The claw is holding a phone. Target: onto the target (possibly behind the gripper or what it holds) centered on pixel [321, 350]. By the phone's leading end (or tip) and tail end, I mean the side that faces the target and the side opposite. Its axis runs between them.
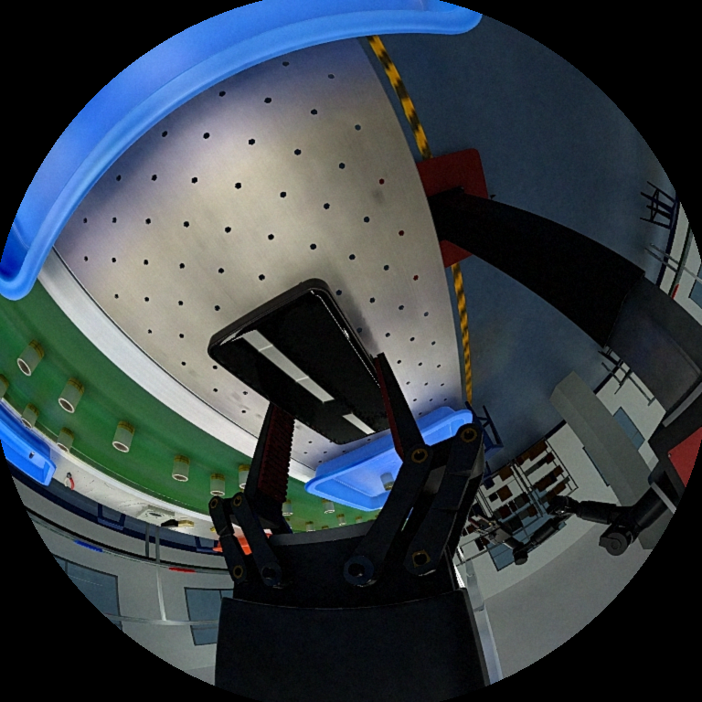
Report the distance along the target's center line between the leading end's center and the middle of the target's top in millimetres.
46 mm
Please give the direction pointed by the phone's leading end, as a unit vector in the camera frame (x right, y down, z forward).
[-0.19, -0.72, 0.66]
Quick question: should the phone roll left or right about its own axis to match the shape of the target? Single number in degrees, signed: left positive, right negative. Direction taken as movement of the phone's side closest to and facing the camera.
-1
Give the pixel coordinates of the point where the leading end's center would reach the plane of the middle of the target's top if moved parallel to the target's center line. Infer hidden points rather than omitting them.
[319, 346]
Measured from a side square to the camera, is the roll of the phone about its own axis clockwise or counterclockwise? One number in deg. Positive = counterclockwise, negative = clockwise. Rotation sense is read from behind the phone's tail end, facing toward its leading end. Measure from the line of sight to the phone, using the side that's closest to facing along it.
21
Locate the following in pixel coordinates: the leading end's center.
[331, 387]
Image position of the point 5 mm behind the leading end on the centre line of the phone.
[332, 393]
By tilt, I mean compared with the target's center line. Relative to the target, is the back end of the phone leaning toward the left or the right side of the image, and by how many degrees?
Toward the left side, 6 degrees
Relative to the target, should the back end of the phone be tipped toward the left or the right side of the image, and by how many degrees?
Toward the right side, 6 degrees
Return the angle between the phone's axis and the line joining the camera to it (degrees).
56 deg
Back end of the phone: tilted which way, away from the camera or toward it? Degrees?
Away from the camera, 7°
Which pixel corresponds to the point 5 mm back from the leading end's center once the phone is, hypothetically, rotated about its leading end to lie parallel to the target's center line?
[333, 392]
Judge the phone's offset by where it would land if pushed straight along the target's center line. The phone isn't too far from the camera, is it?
No, it isn't.
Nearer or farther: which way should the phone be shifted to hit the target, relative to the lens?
Farther
